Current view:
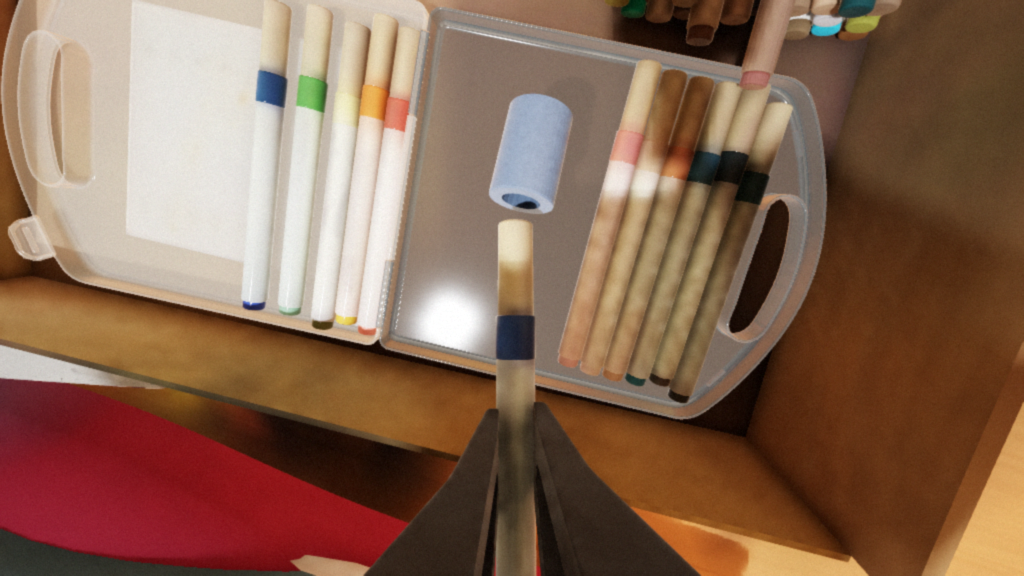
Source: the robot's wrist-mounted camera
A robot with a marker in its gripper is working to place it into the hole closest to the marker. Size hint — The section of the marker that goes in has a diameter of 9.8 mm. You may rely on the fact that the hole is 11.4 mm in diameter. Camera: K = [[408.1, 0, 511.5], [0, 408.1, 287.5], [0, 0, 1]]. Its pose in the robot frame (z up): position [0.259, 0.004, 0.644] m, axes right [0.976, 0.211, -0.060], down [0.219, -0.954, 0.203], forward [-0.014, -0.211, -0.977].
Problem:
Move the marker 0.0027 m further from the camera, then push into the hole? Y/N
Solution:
No. Swing the marker's tail end 13 degrees to the left, pivoting on its leading end. Then make that move, and push it straight in.
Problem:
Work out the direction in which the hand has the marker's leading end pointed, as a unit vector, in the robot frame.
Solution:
[-0.22, 0.93, -0.30]
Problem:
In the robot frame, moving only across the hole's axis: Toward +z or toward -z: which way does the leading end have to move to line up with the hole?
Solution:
-z
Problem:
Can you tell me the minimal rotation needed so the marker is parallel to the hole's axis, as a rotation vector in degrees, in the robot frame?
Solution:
[-2, -4, -12]
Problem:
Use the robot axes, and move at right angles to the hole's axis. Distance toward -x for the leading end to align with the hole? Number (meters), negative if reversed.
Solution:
-0.0001
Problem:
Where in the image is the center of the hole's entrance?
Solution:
[520, 201]
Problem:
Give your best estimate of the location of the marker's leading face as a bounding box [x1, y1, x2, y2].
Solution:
[498, 218, 532, 226]
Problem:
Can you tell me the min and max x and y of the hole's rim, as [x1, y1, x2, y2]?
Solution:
[501, 193, 540, 209]
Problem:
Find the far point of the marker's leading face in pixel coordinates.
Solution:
[514, 227]
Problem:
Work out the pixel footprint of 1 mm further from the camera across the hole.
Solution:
1.2
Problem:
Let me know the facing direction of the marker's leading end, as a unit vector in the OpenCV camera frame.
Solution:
[0.00, -1.00, 0.10]
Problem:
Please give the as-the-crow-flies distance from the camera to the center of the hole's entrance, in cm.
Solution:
12.2 cm
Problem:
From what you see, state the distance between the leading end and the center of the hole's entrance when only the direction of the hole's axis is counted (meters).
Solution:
0.0073 m
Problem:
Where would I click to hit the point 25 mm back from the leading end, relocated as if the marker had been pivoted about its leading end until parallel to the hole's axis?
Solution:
[495, 308]
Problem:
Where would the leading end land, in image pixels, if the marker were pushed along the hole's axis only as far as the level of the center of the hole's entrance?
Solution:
[521, 198]
